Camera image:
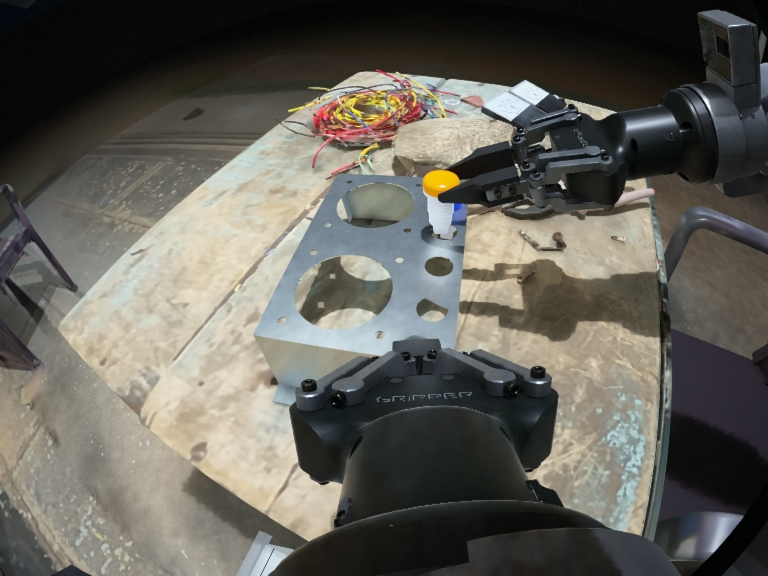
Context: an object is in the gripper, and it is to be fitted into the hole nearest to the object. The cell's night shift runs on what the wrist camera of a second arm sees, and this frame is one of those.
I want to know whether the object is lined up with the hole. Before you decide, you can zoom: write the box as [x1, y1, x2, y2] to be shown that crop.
[390, 170, 490, 270]
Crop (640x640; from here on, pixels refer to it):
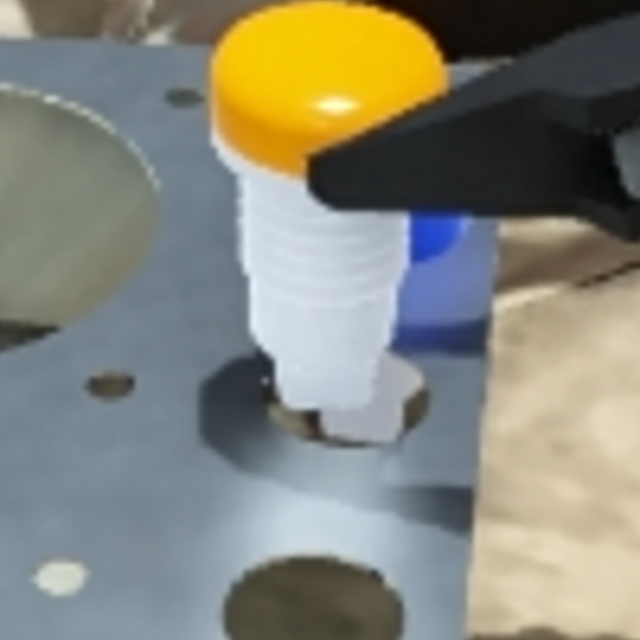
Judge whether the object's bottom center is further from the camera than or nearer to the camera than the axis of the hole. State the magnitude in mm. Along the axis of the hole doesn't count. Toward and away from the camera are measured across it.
nearer, 1 mm
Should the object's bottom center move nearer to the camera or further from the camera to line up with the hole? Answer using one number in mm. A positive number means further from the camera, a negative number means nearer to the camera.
1
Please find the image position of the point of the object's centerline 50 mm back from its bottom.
(329, 46)
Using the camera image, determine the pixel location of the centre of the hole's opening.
(346, 392)
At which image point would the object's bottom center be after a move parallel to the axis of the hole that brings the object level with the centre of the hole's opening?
(319, 396)
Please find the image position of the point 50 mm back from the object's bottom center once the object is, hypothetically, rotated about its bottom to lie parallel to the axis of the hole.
(328, 42)
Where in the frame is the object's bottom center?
(320, 378)
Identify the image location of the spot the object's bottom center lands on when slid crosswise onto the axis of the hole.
(347, 375)
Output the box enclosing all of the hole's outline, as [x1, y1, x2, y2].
[263, 340, 430, 447]
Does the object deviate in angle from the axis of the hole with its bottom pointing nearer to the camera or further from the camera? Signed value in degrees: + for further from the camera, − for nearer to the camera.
1
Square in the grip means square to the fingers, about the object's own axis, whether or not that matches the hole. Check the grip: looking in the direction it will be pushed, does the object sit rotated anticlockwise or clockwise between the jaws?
It sits rotated anticlockwise between the jaws.
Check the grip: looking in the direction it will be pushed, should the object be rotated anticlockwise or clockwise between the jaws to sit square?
It should be rotated clockwise between the jaws.
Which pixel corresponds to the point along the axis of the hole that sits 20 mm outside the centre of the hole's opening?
(351, 267)
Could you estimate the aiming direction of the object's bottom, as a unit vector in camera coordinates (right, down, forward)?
[0.08, 0.65, 0.75]
